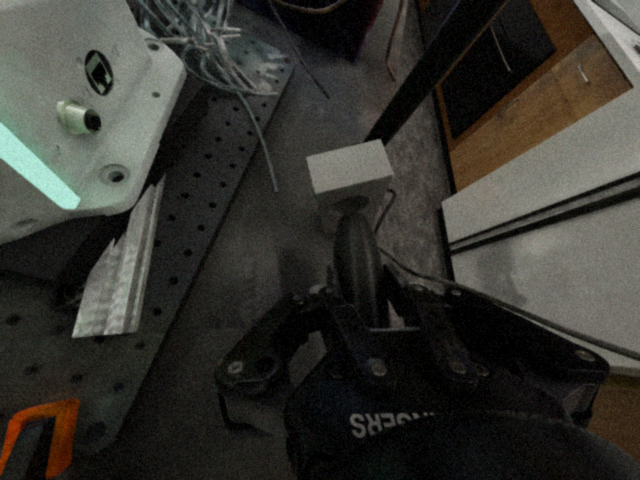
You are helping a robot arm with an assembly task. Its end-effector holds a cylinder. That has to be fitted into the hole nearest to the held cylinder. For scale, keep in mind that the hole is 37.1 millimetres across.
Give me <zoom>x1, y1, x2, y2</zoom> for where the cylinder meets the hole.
<zoom>270, 150, 470, 350</zoom>
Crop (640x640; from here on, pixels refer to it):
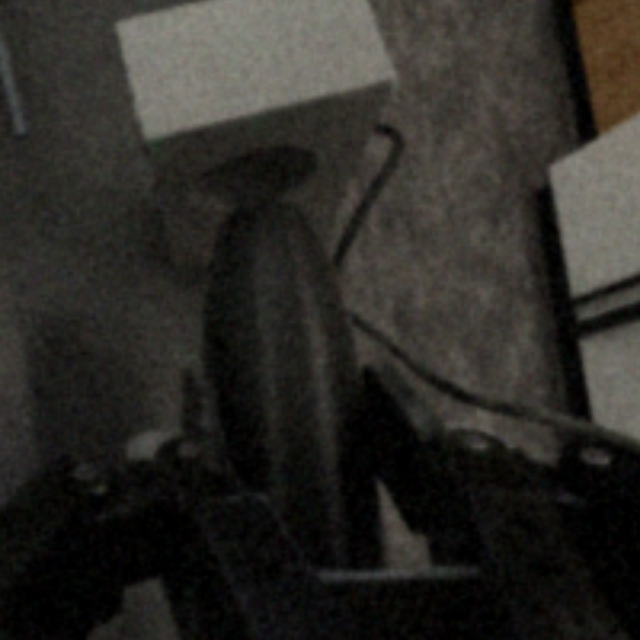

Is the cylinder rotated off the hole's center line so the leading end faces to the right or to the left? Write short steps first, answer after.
Leading end at [264, 219]
50 mm back along its center line: [283, 402]
If it were straight, that would be at [316, 399]
The difference has a component of 32.3 px to the left
At about 4.06 px/mm, that's 32.3 / 4.06 = 8.0 mm
Its tail end leans asin(8.0 / 50) = 9° that way, so its leading end points to the right
Final answer: Right

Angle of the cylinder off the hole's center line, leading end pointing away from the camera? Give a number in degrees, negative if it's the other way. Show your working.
If it were straight, the cylinder would be seen about 70° from end-on
It's seen about 64° from end-on
Its tail end leans 70 - 64 = 6° nearer to the camera, so its leading end points further from the camera
Final answer: +6

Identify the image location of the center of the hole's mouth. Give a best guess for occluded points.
[253, 181]

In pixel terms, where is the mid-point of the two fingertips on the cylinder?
[281, 403]

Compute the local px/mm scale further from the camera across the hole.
1.4

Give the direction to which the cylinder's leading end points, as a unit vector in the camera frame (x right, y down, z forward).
[-0.04, -0.93, 0.36]

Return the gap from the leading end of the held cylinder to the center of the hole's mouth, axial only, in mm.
11.8

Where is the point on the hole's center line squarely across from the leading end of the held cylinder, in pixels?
[264, 219]

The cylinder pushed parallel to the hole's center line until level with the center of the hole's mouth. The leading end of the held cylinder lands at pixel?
[253, 181]
